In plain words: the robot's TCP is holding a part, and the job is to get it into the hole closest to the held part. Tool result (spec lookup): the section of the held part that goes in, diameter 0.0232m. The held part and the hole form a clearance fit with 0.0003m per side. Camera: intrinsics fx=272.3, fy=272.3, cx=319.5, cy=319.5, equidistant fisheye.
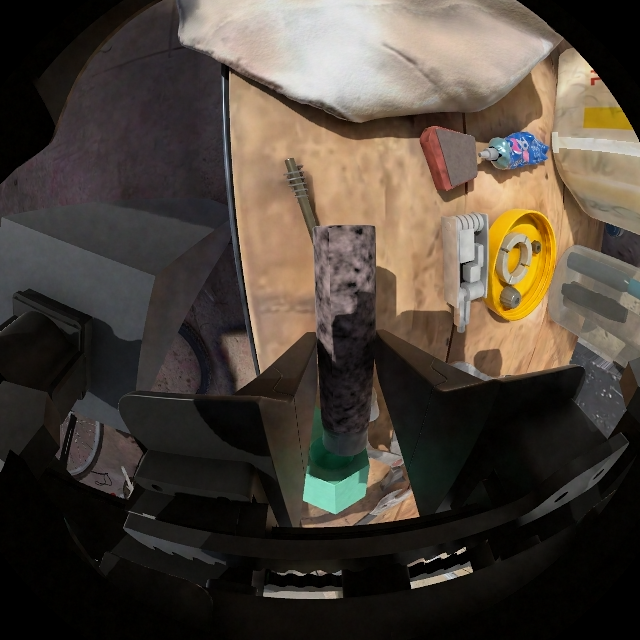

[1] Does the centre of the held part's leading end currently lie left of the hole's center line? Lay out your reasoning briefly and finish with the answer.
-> Leading end at (345, 441), hole at (331, 451)
Gap along the axis ≈ 8.3 mm
Pushed straight in, it lands at (345, 451)
Its miss has a component of 13.2 px right
Scale that way ≈ 1.93 px/mm
Offset = 13.2 / 1.93 = 6.8 mm
So: no
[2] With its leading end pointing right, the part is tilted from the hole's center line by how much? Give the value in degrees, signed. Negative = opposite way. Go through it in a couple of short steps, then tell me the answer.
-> Leading end at (345, 441)
50 mm back along its center line: (345, 351)
If it were straight, that would be at (345, 360)
The difference has a component of 0.7 px right
At about 2.51 px/mm, that's 0.7 / 2.51 = 0.3 mm
Its rear end leans asin(0.3 / 50) = 0° that way
So: 0
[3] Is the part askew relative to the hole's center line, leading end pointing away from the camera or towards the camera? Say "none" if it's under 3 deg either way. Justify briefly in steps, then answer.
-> If it were straight, the part would be seen about 38° from end-on
It's seen about 47° from end-on
Its rear end leans 47 - 38 = 9° away from the camera, so its leading end points towards the camera
So: towards
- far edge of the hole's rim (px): (332, 434)
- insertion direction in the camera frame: [0.05, 0.90, 0.44]
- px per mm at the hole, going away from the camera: 1.5
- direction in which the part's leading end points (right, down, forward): [0.04, 0.95, 0.30]
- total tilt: 9 deg
